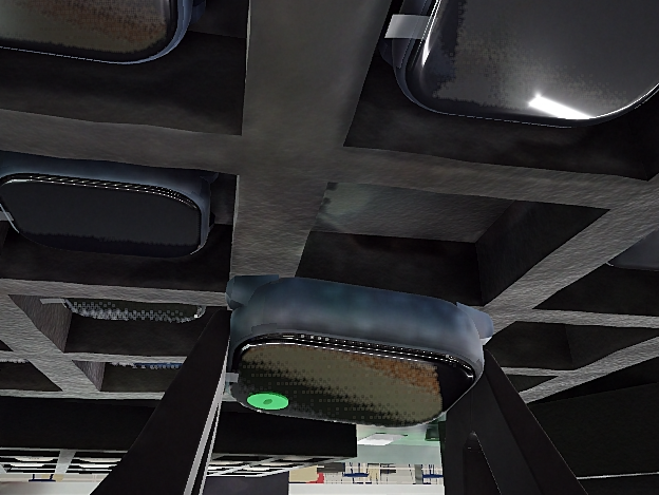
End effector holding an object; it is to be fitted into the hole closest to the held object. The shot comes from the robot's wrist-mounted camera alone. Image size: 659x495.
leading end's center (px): (348, 322)
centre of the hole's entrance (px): (423, 258)
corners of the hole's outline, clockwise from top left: (326, 178), (612, 208), (482, 307), (285, 295)
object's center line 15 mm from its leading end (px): (346, 395)
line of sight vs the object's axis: 61°
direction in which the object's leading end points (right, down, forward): [0.04, -0.80, 0.60]
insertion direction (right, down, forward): [-0.02, -0.90, 0.44]
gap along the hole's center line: 20.1 mm
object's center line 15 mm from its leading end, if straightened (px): (351, 400)
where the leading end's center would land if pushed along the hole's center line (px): (346, 232)
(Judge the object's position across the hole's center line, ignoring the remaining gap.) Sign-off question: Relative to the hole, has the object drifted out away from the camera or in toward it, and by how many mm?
In toward the camera, 15.9 mm
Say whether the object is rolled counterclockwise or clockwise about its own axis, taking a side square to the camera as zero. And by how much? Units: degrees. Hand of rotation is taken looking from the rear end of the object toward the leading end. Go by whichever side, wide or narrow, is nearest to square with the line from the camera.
clockwise, 12°
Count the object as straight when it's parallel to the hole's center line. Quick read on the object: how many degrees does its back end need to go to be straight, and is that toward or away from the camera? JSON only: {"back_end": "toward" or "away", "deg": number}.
{"back_end": "away", "deg": 12}
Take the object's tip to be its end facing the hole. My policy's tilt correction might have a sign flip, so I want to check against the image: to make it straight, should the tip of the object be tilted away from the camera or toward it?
The tip should be tilted toward the camera.
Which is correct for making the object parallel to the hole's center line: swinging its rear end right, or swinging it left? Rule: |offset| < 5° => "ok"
ok
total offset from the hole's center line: 23.1 mm
